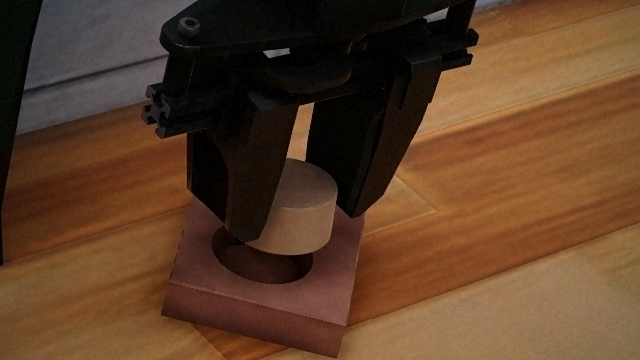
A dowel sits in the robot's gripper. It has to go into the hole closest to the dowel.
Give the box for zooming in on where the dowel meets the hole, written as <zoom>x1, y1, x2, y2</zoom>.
<zoom>170, 130, 400, 360</zoom>
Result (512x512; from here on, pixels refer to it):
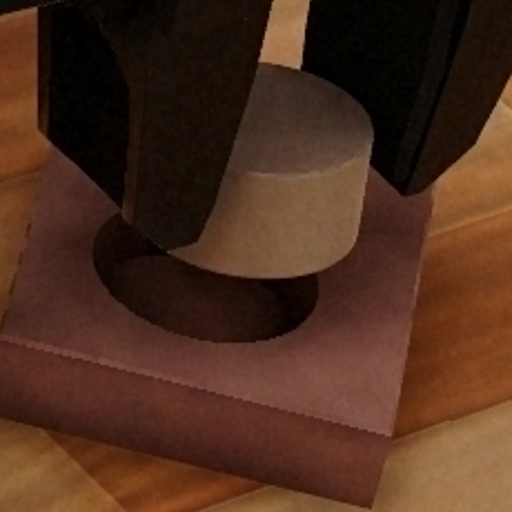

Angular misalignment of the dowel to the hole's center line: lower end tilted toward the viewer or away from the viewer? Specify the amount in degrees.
Toward, 5°

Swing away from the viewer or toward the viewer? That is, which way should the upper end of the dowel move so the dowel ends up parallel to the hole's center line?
Toward

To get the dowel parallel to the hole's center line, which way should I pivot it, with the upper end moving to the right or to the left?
Right

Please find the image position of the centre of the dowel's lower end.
(244,220)

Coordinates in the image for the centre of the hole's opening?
(205,270)

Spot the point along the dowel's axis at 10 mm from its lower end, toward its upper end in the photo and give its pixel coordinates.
(255,148)

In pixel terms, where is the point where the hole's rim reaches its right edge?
(317,299)

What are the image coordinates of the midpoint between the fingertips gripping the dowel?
(249,176)

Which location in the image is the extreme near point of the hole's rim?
(188,337)

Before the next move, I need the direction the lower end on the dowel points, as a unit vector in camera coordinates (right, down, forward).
[-0.14, 0.86, 0.49]

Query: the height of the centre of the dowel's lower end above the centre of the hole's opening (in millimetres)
8 mm

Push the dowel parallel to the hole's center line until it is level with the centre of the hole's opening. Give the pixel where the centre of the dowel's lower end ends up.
(230,275)
